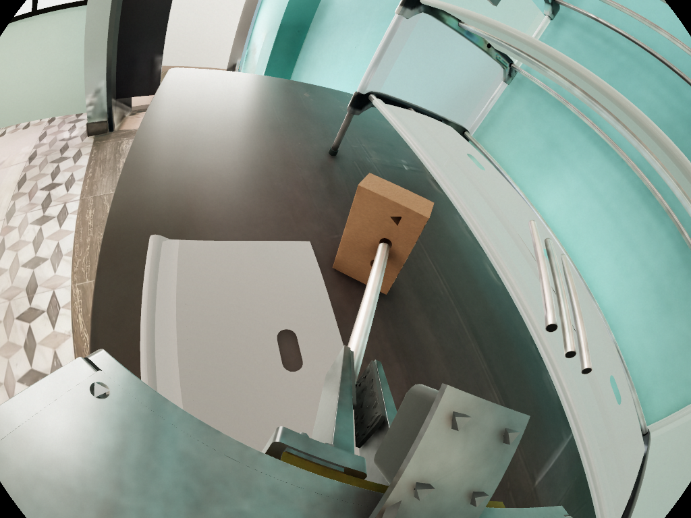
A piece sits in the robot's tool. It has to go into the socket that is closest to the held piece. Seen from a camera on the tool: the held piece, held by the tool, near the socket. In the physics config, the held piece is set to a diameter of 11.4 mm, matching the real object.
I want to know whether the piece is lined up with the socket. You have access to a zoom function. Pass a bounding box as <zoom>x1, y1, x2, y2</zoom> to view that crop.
<zoom>330, 190, 430, 290</zoom>
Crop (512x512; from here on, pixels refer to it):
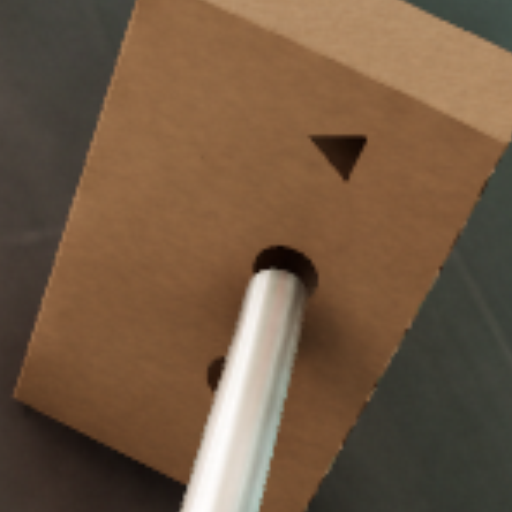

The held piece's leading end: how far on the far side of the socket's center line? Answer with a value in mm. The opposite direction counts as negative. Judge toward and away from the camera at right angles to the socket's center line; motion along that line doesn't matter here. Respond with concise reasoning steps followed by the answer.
Leading end at (277, 295), socket at (285, 274)
Gap along the axis ≈ 1.4 mm
Pushed straight in, it lands at (279, 290)
Its miss has a component of 17.1 px further from the camera
Scale that way ≈ 4.19 px/mm
Offset = 17.1 / 4.19 = 4.1 mm
Answer: +4.1

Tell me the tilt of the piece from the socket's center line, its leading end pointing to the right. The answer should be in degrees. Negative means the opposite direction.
-7

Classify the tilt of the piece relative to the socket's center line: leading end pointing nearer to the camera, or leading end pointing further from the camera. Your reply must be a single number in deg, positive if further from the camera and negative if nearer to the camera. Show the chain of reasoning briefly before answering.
Leading end at (277, 295)
50 mm back along its center line: (232, 464)
If it were straight, that would be at (184, 469)
The difference has a component of 23.3 px nearer to the camera
At about 4.3 px/mm, that's 23.3 / 4.3 = 5.4 mm
Its back end leans asin(5.4 / 50) = 6° that way, so its leading end points further from the camera
Answer: +6

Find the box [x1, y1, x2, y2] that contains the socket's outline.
[253, 245, 318, 302]

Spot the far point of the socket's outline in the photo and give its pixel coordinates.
(273, 298)

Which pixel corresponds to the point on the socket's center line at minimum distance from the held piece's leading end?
(283, 278)
